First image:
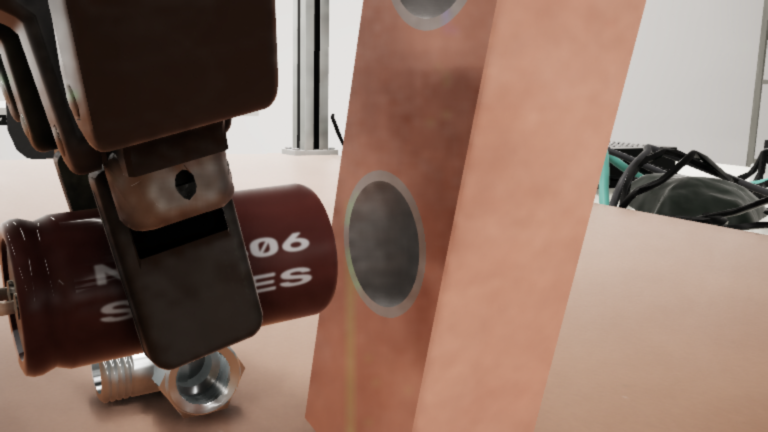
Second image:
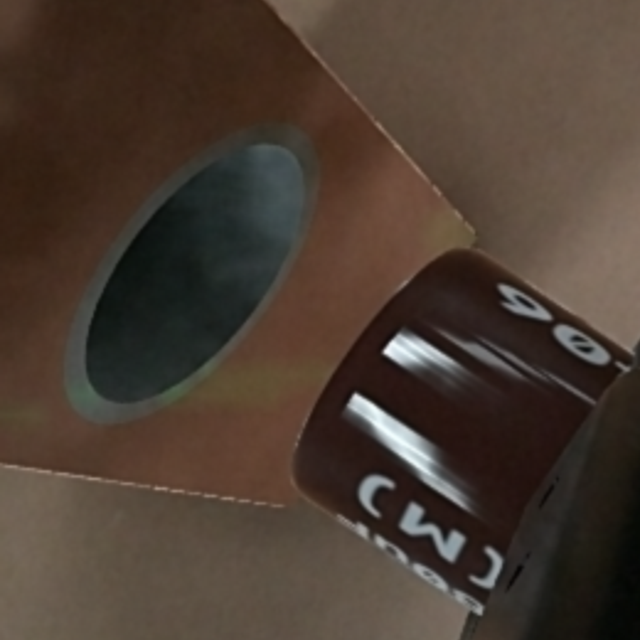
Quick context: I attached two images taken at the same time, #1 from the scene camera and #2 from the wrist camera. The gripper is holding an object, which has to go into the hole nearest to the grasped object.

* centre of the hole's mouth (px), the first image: (381, 244)
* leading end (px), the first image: (309, 247)
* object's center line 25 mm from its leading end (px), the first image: (198, 267)
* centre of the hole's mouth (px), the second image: (202, 275)
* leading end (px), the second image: (381, 363)
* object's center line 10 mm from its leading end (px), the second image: (467, 420)
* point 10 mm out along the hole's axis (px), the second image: (284, 327)
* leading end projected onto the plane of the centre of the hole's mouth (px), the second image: (207, 251)
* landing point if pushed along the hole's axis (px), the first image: (388, 239)
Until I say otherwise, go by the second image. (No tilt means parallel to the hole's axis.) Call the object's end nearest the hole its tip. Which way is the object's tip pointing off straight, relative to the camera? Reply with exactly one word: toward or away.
toward
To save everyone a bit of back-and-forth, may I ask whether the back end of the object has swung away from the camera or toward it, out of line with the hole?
Away
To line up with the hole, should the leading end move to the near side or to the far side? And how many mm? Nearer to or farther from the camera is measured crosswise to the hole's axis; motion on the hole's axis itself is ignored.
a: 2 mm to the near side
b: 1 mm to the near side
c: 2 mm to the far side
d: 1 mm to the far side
c
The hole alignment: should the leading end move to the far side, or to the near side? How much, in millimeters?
2 mm to the far side
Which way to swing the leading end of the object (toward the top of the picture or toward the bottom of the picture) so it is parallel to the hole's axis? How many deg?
1 degree down
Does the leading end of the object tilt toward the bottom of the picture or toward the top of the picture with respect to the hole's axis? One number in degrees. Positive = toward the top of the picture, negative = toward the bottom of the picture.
1
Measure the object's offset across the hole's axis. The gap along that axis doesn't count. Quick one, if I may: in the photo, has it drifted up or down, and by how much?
Up, 2 mm
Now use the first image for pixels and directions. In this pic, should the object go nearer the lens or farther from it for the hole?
Farther
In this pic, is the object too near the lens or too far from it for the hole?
Too near
